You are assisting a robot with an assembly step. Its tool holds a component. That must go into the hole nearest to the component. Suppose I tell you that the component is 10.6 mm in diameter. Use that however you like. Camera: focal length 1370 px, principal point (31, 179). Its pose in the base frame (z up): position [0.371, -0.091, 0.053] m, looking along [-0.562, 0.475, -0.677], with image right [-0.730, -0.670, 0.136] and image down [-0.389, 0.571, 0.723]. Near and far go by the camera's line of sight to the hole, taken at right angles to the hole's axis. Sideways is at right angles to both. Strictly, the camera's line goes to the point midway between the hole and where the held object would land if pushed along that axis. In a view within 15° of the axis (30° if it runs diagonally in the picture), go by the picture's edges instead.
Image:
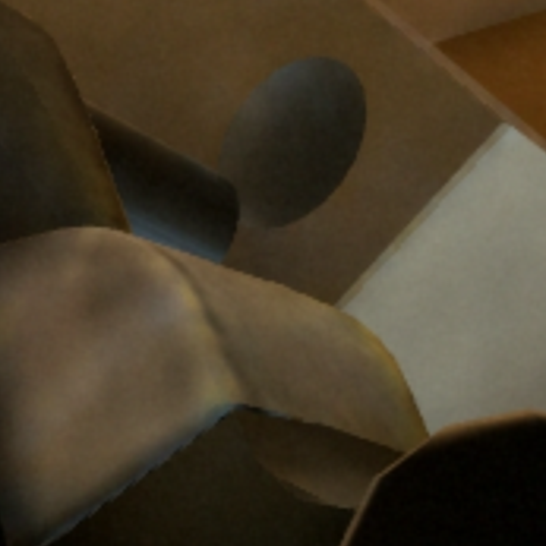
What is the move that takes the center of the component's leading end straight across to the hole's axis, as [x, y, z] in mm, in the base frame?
[0.0, -7.3, -7.9]
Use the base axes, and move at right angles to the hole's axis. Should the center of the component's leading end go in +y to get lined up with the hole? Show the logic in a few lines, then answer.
Move down in the image ≈ -10.3 mm, along [0.00, 0.87, 0.50]
Move away from the camera ≈ 3.2 mm, along [0.00, 0.50, -0.87]
y: -10.3 × 0.87 + 3.2 × 0.5 = -7.4 mm
So: no
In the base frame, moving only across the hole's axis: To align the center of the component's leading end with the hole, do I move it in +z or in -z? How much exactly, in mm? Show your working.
Move down in the image ≈ -10.3 mm, along [0.00, 0.87, 0.50]
Move away from the camera ≈ 3.2 mm, along [0.00, 0.50, -0.87]
z: -10.3 × 0.5 + 3.2 × -0.87 = -7.9 mm
So: -z, 7.9 mm
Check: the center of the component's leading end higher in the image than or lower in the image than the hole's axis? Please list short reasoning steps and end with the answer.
Leading end at (189, 233), hole at (288, 141)
Gap along the axis ≈ 6.7 mm
Pushed straight in, it lands at (245, 264)
Its miss has a component of 127.5 px down in the image
Scale that way ≈ 12.41 px/mm
Offset = 127.5 / 12.41 = 10.3 mm
So: lower
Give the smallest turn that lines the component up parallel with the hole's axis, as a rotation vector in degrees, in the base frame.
[0, 4, 1]
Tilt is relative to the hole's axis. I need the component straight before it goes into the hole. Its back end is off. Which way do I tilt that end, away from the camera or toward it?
Away from the camera.
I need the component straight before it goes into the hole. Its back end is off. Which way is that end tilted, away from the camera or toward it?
Toward the camera.
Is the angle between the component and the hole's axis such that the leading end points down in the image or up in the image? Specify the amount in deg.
up, 1 deg
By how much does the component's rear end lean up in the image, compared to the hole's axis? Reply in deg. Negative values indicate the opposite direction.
-1
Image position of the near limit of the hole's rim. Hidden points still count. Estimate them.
(349, 173)
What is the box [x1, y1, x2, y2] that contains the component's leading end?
[139, 170, 243, 298]
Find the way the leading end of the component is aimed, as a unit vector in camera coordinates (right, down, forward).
[0.71, 0.34, 0.62]
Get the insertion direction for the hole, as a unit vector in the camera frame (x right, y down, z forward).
[0.73, 0.39, 0.56]
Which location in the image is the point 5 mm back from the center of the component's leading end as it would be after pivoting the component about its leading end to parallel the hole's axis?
(145, 209)
